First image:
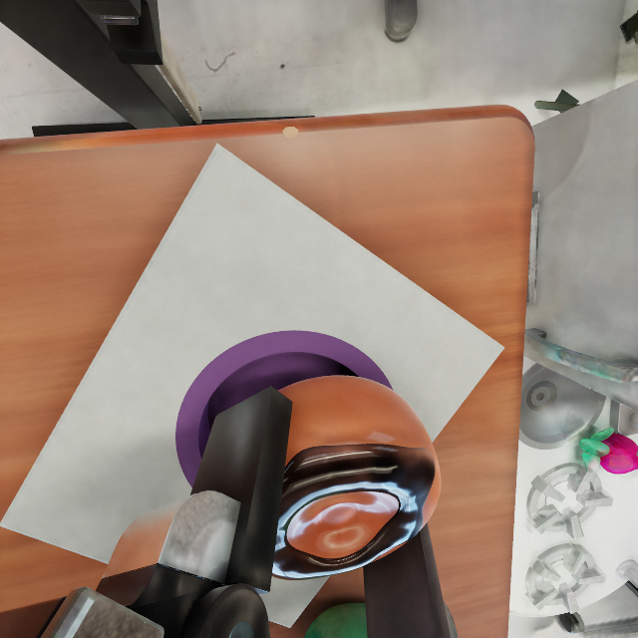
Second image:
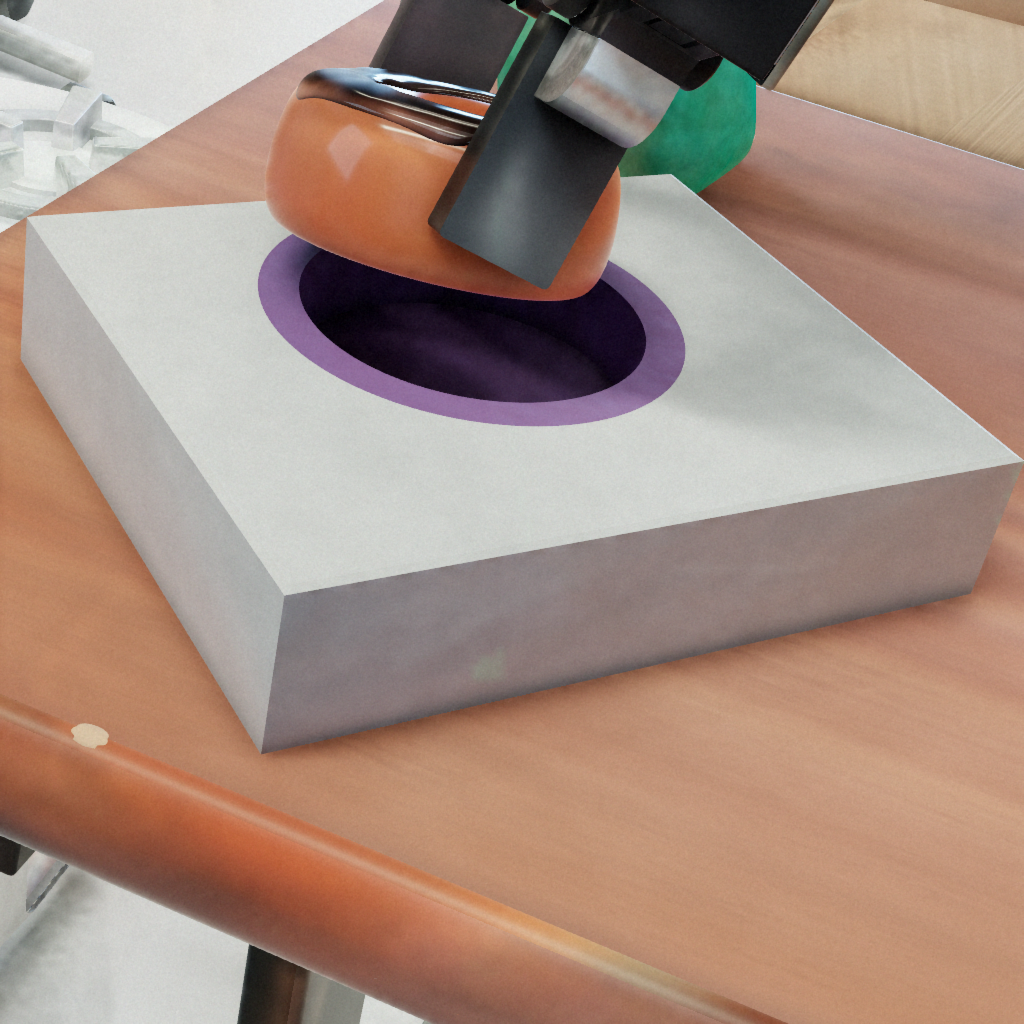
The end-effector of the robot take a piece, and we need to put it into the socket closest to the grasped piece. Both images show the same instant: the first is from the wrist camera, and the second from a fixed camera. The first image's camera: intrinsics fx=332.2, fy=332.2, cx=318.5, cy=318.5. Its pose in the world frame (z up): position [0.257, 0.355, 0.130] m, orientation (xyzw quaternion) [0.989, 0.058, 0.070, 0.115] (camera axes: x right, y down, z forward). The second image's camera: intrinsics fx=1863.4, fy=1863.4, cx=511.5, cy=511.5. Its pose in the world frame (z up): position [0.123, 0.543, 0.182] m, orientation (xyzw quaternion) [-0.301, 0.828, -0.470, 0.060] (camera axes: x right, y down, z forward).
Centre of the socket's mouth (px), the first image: [292, 438]
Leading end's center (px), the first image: [323, 444]
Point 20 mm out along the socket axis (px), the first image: [296, 479]
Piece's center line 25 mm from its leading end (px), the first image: [341, 524]
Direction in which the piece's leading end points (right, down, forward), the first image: [-0.17, -0.49, 0.86]
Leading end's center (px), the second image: [429, 251]
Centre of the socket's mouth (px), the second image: [474, 308]
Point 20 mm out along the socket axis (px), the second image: [494, 205]
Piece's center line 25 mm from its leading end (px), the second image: [463, 110]
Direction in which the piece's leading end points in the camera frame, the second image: [-0.25, 0.92, 0.30]
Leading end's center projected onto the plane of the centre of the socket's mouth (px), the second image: [421, 294]
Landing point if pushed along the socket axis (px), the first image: [319, 429]
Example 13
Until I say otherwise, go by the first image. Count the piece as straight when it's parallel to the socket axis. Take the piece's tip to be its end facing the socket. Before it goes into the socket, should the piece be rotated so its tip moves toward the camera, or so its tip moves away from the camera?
It should be rotated so its tip moves away from the camera.
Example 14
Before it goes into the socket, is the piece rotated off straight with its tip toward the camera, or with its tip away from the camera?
It's rotated with its tip toward the camera.
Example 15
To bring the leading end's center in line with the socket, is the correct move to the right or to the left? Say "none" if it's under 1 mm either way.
Left
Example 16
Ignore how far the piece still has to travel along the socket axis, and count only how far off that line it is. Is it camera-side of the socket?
Yes.
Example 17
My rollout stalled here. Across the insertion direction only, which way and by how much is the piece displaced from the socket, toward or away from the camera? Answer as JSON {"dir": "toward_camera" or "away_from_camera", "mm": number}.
{"dir": "toward_camera", "mm": 1.2}
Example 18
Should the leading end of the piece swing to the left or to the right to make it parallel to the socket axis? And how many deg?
Right, 1°
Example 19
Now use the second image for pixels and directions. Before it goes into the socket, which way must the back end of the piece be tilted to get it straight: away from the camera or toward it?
The back end must be tilted 16° toward the camera.
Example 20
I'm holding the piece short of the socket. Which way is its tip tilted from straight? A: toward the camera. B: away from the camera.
A
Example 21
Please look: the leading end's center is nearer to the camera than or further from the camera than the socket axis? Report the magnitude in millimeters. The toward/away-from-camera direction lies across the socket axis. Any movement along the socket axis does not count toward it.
Further, 1.5 mm
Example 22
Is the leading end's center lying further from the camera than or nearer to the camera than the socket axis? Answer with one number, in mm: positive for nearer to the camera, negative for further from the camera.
-1.5
